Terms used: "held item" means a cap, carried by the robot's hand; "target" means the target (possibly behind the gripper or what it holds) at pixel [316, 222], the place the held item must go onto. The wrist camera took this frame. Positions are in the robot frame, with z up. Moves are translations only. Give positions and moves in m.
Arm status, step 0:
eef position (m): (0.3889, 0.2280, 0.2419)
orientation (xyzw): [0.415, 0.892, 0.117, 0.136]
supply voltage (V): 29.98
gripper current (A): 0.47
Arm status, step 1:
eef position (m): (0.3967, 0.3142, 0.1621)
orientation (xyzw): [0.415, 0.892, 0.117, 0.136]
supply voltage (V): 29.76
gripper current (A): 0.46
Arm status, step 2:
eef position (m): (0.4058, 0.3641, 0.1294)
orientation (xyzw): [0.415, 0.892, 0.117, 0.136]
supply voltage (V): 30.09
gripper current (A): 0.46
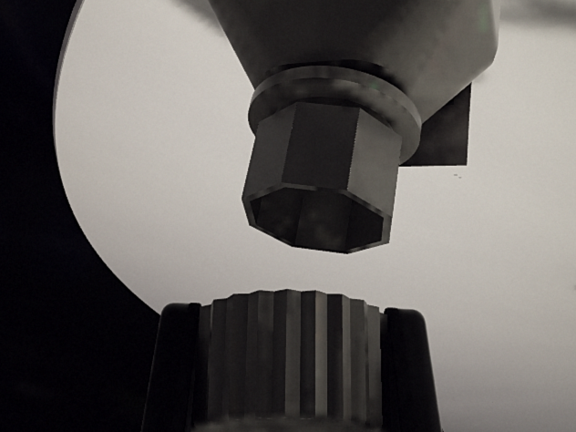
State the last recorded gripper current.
0.46 A
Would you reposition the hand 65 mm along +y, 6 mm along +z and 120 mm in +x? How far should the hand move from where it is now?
(0.1200, 0.0650, 0.0060)
